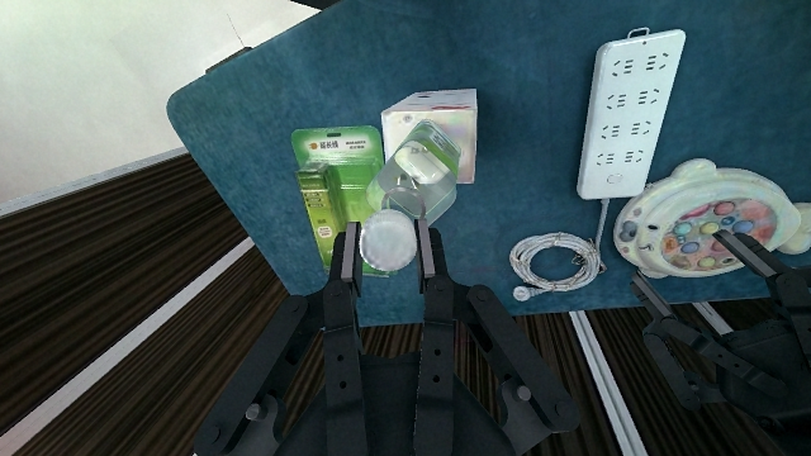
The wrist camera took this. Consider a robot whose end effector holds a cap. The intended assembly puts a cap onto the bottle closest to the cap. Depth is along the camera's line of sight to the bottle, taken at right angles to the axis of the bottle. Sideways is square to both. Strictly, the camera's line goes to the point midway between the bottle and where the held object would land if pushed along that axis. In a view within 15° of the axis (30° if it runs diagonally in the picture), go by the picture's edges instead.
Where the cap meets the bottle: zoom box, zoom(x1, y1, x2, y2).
zoom(330, 170, 460, 300)
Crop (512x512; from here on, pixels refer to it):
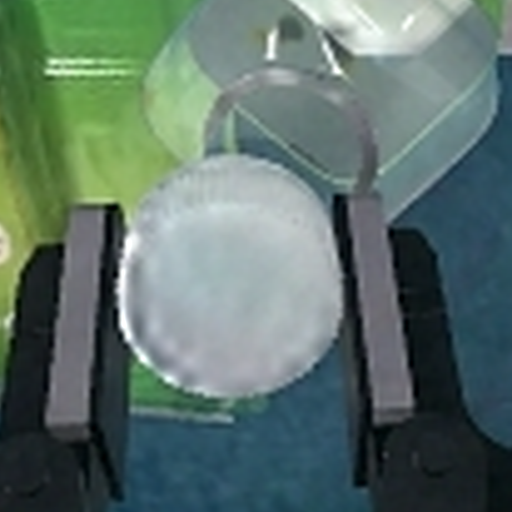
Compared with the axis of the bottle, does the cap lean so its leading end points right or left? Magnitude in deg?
11° left
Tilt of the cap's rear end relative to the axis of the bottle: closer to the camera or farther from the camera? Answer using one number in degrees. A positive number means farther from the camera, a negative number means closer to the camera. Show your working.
Leading end at [231, 250]
10 mm back along its center line: [231, 282]
If it were straight, that would be at [214, 287]
The difference has a component of 10.4 px closer to the camera
At about 5.42 px/mm, that's 10.4 / 5.42 = 1.9 mm
Its rear end leans asin(1.9 / 10) = 11° that way, so its leading end points farther from the camera
So: -11
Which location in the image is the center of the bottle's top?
[289, 153]
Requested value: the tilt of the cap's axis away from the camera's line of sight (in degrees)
27
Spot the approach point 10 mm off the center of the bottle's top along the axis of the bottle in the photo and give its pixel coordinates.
[276, 180]
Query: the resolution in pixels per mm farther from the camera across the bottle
4.9
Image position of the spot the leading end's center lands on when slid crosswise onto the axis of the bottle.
[245, 250]
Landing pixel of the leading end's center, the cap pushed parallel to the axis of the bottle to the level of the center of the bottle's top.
[276, 153]
